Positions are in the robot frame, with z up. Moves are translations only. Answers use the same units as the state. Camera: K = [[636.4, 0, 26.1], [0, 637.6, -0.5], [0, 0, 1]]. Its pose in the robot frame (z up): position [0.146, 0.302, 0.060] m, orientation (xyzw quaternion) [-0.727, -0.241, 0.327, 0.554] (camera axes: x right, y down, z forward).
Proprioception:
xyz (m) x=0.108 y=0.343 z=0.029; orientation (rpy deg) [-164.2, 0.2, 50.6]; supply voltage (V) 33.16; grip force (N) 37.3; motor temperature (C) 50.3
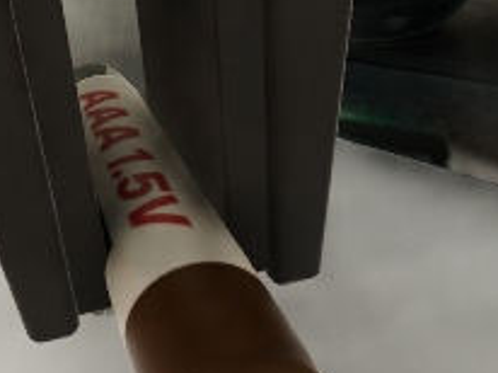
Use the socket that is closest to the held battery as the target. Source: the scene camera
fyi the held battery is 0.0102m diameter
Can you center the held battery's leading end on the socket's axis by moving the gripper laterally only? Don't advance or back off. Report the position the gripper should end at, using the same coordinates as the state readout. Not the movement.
x=0.108 y=0.343 z=0.027
